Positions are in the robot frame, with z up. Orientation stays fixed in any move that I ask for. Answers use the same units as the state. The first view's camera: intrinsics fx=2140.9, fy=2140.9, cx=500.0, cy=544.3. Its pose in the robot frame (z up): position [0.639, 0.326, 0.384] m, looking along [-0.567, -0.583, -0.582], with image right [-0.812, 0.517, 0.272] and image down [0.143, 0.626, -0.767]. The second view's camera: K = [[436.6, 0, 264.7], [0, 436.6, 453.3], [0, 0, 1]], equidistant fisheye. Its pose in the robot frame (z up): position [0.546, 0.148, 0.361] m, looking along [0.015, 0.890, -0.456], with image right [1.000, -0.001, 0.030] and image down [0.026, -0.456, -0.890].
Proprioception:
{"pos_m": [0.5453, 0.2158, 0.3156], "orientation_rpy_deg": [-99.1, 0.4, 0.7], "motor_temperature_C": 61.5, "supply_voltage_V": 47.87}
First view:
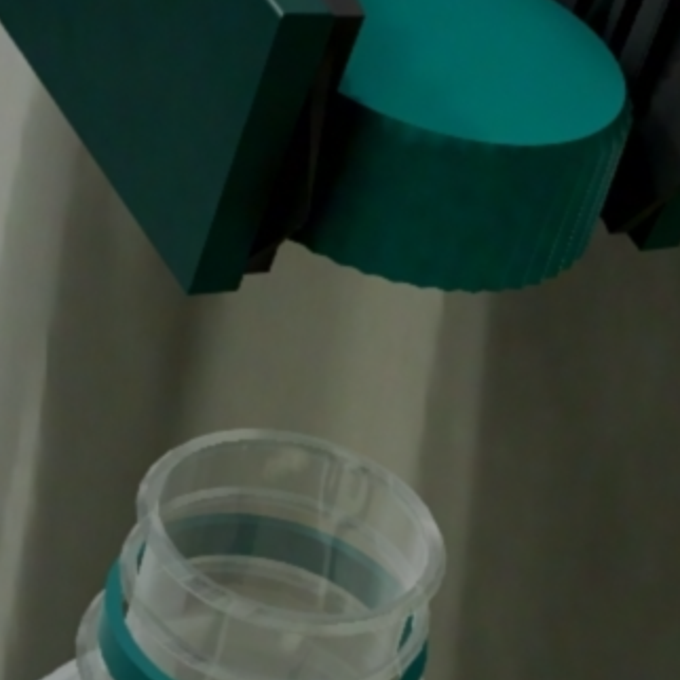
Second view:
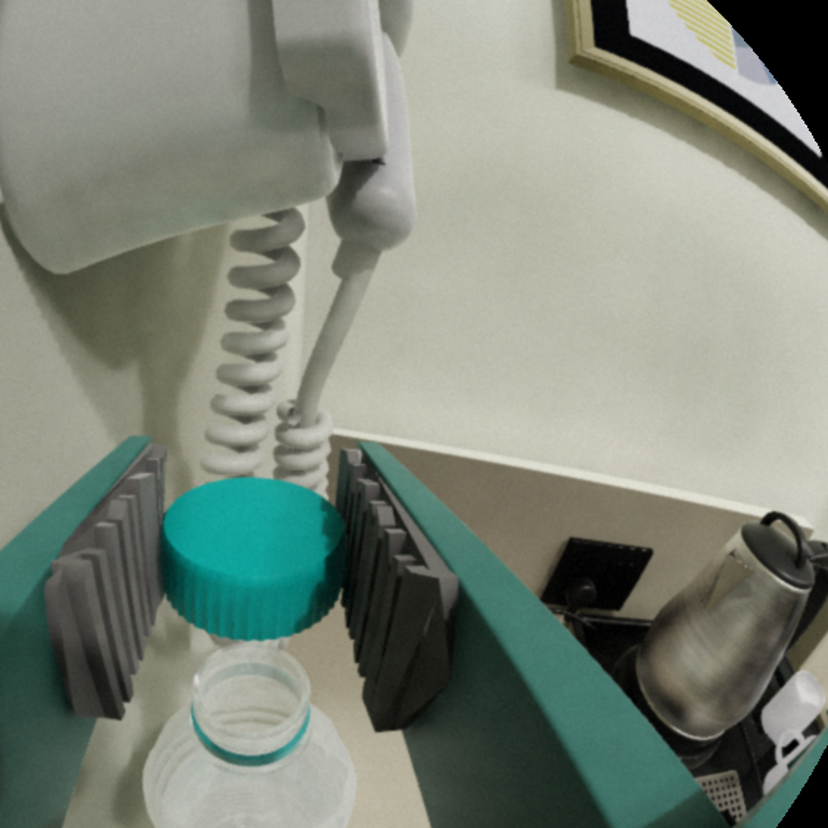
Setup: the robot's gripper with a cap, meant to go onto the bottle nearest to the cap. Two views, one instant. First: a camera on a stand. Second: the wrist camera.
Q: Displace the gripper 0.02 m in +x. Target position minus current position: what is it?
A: [0.0200, 0.0000, 0.0000]
